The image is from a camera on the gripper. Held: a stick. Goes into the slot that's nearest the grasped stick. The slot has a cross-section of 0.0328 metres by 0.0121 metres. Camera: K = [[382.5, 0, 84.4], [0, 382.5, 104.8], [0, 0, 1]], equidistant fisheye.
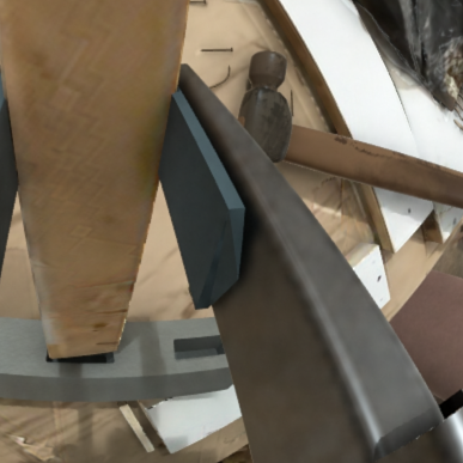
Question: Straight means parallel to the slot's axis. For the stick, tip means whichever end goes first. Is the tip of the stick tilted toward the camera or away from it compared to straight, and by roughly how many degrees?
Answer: Away from the camera, 8°

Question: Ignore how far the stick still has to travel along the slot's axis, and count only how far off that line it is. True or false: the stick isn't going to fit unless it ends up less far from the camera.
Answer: True

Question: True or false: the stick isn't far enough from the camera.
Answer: False

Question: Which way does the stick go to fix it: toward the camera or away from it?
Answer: Toward the camera, 1.7 mm.

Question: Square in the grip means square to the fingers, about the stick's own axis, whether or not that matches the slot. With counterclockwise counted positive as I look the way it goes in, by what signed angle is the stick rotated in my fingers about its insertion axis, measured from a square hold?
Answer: 7°

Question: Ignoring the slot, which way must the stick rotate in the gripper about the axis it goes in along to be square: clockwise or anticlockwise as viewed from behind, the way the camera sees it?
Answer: clockwise

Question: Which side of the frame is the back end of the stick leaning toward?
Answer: Left

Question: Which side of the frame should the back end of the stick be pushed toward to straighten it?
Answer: Right

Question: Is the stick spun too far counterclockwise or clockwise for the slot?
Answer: Counterclockwise

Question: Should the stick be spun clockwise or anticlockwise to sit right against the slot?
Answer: clockwise

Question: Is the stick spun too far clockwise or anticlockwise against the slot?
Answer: anticlockwise
